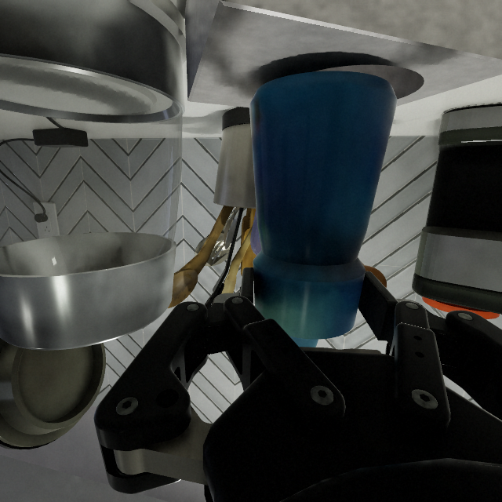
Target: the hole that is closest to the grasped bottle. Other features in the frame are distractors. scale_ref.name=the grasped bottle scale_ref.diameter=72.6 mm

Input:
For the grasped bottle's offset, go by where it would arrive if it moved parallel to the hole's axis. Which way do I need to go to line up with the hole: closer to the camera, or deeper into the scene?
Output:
Deeper into the scene.
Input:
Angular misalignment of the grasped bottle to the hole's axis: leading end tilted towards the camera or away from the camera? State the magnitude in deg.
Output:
0.0°
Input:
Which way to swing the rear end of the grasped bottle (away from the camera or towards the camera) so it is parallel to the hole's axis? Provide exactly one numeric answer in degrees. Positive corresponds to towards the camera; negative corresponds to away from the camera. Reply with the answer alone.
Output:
0.0
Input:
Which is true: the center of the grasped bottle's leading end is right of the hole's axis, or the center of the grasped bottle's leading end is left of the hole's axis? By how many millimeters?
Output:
14 mm left
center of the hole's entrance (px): (346, 91)
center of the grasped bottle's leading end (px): (320, 95)
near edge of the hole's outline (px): (352, 65)
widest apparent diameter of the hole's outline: 144 px
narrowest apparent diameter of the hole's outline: 42 px
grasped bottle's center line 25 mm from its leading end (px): (316, 147)
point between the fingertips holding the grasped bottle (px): (304, 280)
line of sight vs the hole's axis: 74.8°
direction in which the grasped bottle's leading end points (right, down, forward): [0.02, -0.97, -0.25]
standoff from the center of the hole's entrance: 6 mm
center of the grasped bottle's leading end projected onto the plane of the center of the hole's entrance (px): (321, 83)
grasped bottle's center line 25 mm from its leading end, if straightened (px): (316, 147)
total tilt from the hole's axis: 0.1°
